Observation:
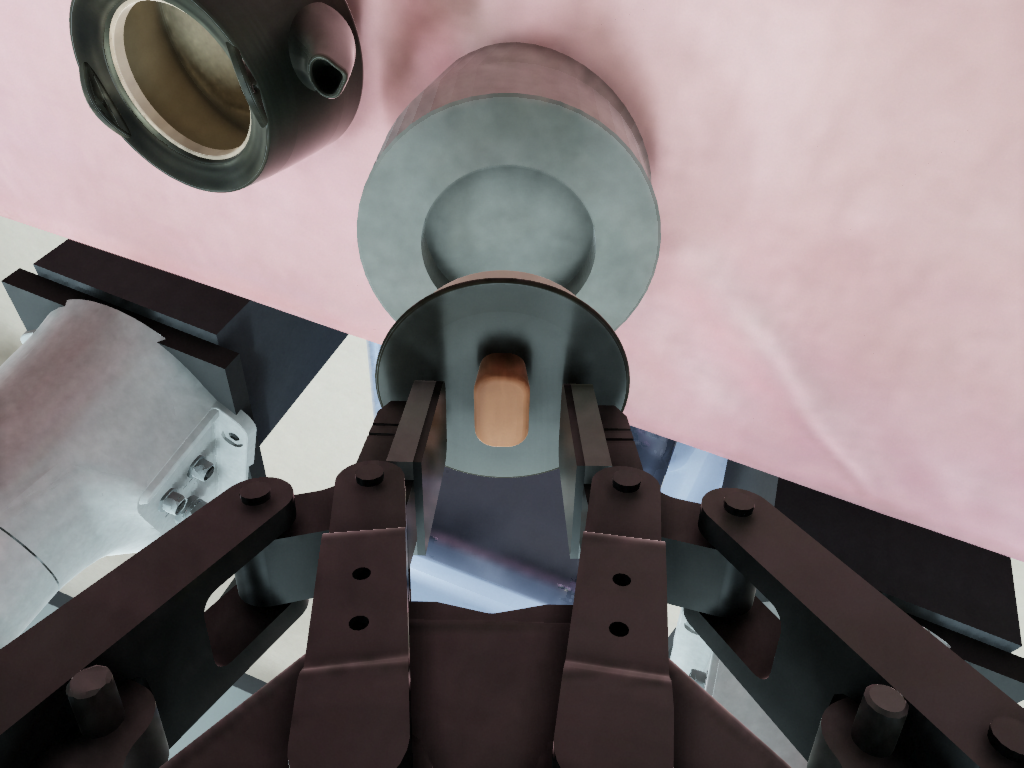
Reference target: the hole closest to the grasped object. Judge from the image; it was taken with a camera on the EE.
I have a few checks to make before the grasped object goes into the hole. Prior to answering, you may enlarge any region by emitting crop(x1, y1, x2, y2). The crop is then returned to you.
crop(230, 0, 750, 520)
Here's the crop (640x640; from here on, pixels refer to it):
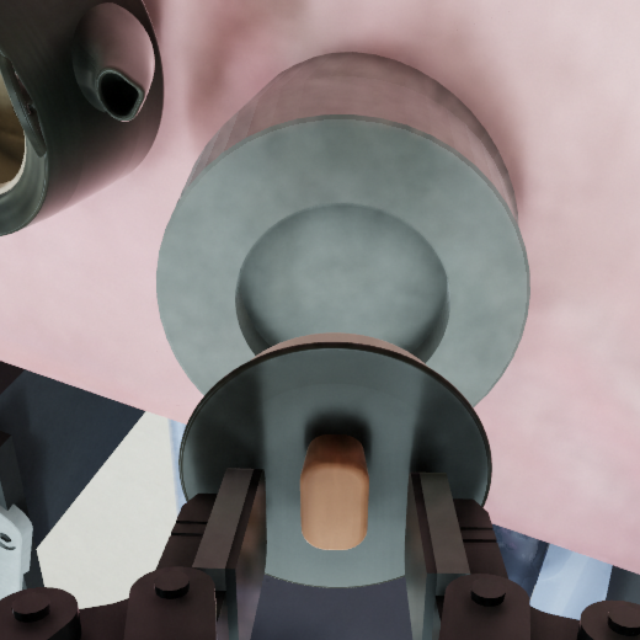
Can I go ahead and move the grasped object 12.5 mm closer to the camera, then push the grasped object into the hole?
No. That move goes the wrong way. Shift the grasped object 12.5 mm farther from the camera. Then guide it straight in.
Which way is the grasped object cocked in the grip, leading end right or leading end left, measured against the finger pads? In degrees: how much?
0°
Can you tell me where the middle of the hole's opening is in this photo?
[342, 307]
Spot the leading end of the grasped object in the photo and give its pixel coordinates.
[336, 438]
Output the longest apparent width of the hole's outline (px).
215
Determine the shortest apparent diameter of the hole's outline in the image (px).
193
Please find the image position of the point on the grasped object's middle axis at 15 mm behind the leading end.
[335, 485]
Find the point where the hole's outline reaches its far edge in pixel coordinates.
[338, 397]
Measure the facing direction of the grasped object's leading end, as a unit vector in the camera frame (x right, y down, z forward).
[0.01, -0.63, 0.78]
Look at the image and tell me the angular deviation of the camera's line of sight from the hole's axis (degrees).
28
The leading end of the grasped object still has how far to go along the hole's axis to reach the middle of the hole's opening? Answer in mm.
79.6 mm
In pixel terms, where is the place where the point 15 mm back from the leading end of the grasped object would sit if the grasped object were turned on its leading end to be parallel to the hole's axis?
[334, 484]
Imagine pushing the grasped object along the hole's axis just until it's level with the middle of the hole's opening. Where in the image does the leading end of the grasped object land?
[345, 266]
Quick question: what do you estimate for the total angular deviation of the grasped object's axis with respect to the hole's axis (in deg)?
1
